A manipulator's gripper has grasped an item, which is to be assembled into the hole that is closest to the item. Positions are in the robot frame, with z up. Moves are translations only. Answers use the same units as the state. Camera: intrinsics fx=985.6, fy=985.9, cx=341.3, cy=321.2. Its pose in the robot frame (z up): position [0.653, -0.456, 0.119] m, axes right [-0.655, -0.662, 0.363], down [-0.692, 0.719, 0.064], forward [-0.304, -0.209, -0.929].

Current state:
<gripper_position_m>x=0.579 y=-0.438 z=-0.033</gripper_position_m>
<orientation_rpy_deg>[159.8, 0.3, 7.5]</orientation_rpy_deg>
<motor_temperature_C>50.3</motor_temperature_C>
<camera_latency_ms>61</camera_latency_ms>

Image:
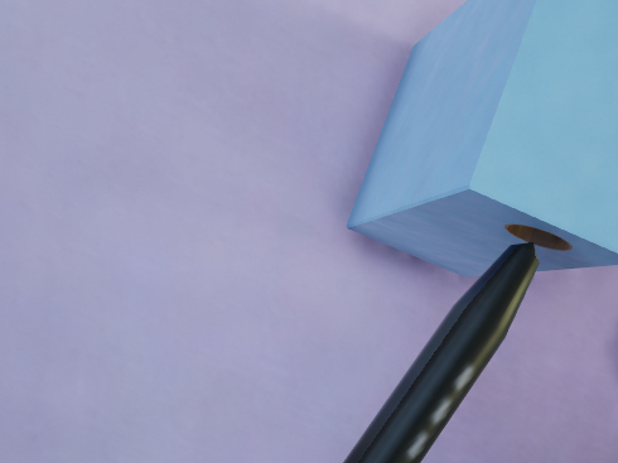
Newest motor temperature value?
50.3 C
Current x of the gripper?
0.579 m
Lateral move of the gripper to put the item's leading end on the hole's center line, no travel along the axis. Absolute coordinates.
x=0.576 y=-0.439 z=-0.038
